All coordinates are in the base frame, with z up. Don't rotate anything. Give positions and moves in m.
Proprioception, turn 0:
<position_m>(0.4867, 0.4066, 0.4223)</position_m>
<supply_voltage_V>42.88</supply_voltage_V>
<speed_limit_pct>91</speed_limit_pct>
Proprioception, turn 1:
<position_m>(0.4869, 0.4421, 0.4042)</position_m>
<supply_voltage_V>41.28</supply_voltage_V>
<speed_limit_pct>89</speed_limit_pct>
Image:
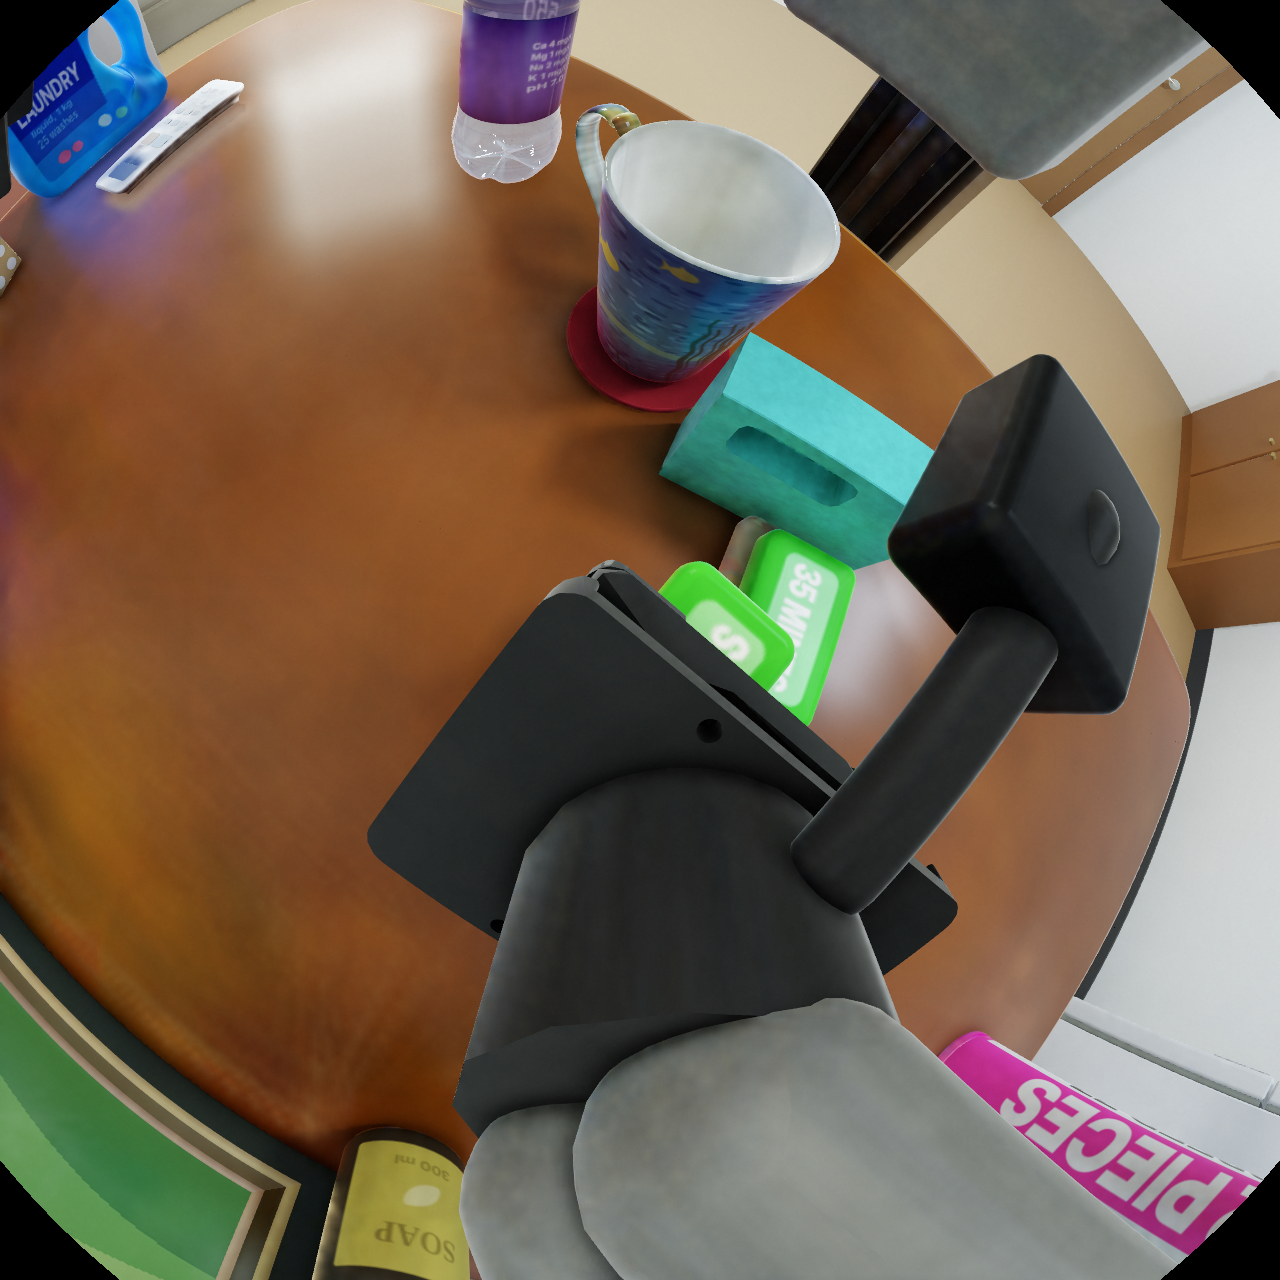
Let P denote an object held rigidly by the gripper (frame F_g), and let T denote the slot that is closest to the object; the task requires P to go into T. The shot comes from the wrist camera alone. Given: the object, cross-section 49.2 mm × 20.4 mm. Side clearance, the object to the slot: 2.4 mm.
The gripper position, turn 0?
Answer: (0.4867, 0.4066, 0.4223)

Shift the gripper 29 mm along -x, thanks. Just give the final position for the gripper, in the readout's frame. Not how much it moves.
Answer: (0.4579, 0.4421, 0.4042)

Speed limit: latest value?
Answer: 89%
